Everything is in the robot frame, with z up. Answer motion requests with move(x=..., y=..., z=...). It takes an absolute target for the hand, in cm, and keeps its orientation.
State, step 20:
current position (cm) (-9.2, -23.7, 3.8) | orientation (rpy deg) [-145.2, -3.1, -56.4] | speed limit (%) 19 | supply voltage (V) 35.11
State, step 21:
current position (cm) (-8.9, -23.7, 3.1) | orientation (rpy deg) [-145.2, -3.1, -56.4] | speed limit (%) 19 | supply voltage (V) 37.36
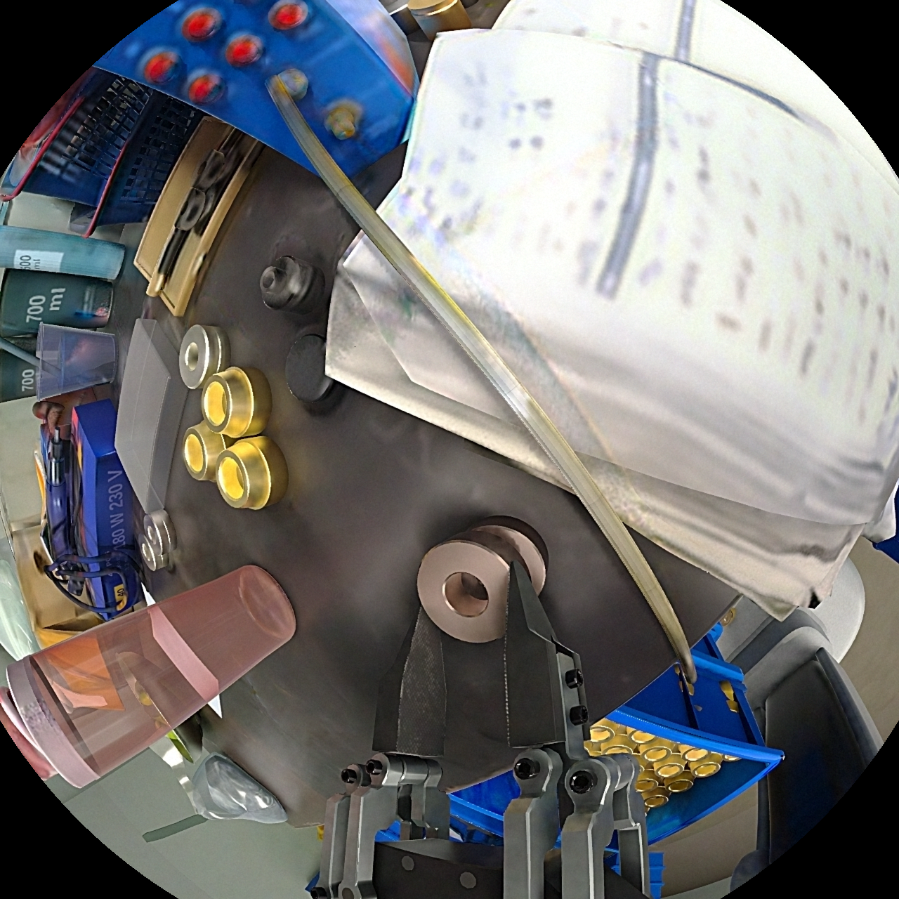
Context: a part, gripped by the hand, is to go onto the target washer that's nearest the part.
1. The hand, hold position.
move(x=-8.9, y=-23.7, z=3.1)
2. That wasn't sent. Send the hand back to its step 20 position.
move(x=-9.2, y=-23.7, z=3.8)
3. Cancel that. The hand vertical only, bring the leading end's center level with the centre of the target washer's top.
move(x=-8.9, y=-23.7, z=2.1)
